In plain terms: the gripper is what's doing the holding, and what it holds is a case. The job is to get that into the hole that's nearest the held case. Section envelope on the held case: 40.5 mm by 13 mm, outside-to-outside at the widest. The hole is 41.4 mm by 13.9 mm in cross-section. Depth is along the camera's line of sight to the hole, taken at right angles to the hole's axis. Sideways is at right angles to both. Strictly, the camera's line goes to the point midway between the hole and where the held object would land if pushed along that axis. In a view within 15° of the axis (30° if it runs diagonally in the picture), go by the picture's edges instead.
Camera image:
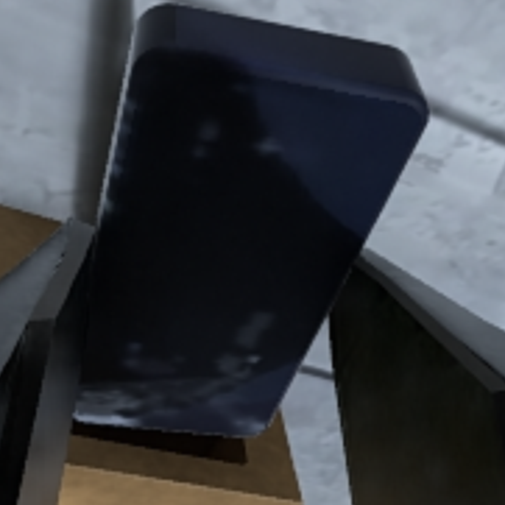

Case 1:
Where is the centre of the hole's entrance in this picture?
[155, 420]

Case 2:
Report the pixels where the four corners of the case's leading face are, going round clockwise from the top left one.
[74, 366], [252, 384], [257, 441], [67, 424]

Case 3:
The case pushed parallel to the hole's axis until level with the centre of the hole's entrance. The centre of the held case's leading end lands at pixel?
[155, 418]

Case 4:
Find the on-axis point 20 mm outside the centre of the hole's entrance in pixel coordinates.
[197, 357]

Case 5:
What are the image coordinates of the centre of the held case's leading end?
[165, 403]

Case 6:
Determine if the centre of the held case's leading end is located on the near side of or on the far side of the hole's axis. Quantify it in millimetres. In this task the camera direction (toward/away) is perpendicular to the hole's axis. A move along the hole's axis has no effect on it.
0 mm

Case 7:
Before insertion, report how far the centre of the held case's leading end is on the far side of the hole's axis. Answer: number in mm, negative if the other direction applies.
0

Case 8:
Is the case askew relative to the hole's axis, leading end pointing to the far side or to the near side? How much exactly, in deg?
13° to the far side

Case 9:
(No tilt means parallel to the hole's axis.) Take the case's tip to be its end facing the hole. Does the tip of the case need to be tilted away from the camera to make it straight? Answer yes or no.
no

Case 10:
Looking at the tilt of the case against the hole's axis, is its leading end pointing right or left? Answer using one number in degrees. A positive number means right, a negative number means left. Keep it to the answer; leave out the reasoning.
8

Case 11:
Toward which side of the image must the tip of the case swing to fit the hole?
Left

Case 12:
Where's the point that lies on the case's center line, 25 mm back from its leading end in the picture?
[191, 328]

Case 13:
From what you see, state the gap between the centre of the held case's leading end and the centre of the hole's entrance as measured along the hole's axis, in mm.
5

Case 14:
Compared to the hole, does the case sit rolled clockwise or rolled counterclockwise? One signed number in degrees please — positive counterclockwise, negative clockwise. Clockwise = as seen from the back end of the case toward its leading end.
-4

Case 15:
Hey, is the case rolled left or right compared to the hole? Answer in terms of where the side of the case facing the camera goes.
left

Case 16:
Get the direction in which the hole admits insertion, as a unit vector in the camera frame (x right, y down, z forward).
[-0.45, 0.77, 0.46]

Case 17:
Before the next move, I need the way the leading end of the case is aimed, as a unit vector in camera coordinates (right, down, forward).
[-0.24, 0.75, 0.62]
